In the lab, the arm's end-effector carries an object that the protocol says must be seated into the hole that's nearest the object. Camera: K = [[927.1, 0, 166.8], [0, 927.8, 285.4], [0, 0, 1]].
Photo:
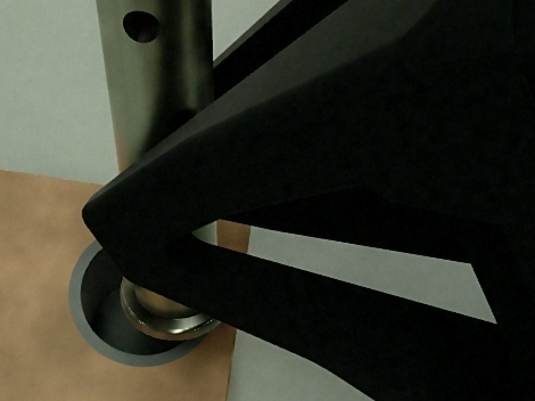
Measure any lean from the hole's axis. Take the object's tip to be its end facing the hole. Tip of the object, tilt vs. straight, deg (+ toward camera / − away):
21°
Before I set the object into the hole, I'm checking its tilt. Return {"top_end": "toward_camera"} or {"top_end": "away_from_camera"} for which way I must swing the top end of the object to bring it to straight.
{"top_end": "toward_camera"}
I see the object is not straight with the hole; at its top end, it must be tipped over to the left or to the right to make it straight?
It must be tipped to the right.
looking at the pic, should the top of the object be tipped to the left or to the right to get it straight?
right
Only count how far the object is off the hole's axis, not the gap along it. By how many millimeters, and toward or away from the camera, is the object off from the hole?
1.5 mm toward the camera.
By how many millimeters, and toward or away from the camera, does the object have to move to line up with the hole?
1.5 mm away from the camera.
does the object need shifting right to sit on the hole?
no
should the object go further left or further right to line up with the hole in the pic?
further left
